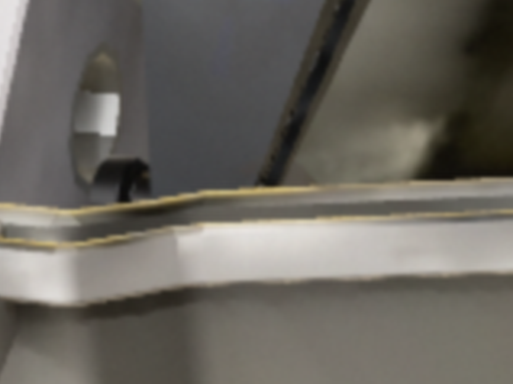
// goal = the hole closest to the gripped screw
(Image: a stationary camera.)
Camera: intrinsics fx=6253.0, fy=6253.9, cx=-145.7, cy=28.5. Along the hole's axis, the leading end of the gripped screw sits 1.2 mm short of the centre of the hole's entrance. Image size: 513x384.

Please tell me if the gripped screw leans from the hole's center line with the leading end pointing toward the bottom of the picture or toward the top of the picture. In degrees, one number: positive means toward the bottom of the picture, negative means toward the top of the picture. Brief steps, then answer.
Leading end at (106, 194)
10 mm back along its center line: (211, 209)
If it were straight, that would be at (215, 208)
The difference has a component of 1.3 px toward the bottom of the picture
At about 11.69 px/mm, that's 1.3 / 11.69 = 0.1 mm
Its tail end leans asin(0.1 / 10) = 1° that way, so its leading end points toward the top of the picture
=> -1

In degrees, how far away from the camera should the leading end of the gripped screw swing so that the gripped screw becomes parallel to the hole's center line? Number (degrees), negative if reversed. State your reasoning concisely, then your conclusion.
Leading end at (106, 194)
10 mm back along its center line: (211, 209)
If it were straight, that would be at (215, 208)
The difference has a component of 3.6 px nearer to the camera
At about 3.73 px/mm, that's 3.6 / 3.73 = 1.0 mm
Its tail end leans asin(1.0 / 10) = 6° that way, so its leading end points further from the camera
=> -6

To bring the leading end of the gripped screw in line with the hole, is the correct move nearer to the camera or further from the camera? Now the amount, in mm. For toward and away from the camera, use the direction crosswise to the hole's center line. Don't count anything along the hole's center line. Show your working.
Leading end at (106, 194), hole at (96, 118)
Gap along the axis ≈ 1.2 mm
Pushed straight in, it lands at (93, 193)
Its miss has a component of 6.4 px further from the camera
Scale that way ≈ 3.91 px/mm
Offset = 6.4 / 3.91 = 1.6 mm
=> 1.6 mm nearer

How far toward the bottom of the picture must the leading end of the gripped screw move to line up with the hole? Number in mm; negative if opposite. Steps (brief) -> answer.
Leading end at (106, 194), hole at (96, 118)
Gap along the axis ≈ 1.2 mm
Pushed straight in, it lands at (93, 193)
Its miss has a component of 75.0 px toward the bottom of the picture
Scale that way ≈ 11.61 px/mm
Offset = 75.0 / 11.61 = 6.5 mm
=> -6.5

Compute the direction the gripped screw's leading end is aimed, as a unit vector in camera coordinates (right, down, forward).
[-0.88, -0.12, 0.46]

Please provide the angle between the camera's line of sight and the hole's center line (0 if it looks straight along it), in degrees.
70

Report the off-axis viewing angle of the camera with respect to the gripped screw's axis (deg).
65

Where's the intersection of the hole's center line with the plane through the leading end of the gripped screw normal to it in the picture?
(109, 119)

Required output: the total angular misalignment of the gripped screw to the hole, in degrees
6
